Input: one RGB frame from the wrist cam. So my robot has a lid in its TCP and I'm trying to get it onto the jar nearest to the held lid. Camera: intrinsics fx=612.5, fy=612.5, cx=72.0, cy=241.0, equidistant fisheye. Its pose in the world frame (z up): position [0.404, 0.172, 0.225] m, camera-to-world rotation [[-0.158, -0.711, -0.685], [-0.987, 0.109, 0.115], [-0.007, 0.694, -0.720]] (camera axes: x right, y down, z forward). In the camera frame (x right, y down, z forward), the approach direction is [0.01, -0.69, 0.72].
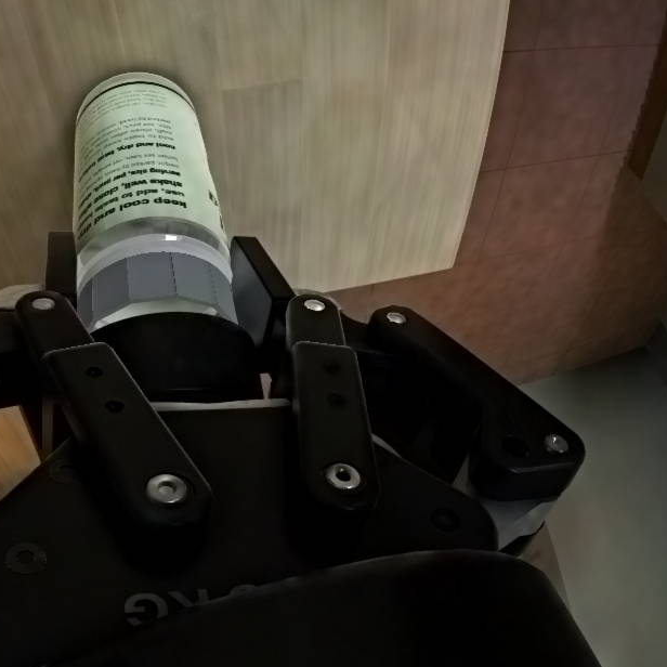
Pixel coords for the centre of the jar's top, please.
(159, 348)
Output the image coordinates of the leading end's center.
(160, 364)
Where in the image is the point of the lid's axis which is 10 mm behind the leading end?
(163, 399)
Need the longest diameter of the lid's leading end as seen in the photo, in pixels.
191 px
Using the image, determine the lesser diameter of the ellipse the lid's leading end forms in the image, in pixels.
93 px
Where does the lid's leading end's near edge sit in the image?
(154, 311)
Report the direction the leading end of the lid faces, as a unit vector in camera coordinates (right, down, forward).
[-0.01, -0.76, 0.65]
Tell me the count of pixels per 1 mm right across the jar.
3.8
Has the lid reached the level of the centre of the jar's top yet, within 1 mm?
No
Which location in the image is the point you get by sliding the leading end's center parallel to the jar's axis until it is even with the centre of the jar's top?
(158, 344)
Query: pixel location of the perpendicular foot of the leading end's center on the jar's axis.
(161, 368)
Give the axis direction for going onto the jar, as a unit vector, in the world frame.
[0.00, 0.00, -1.00]
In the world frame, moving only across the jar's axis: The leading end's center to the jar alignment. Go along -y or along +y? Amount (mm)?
-y, 0.3 mm
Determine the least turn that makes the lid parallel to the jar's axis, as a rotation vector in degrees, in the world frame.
[0, 6, 0]
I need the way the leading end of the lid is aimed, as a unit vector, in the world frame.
[0.10, 0.00, -0.99]
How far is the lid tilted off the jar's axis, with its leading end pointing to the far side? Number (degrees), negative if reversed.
-6
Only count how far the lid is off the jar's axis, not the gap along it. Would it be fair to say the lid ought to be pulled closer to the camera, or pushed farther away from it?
pushed
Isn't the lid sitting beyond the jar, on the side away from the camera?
No
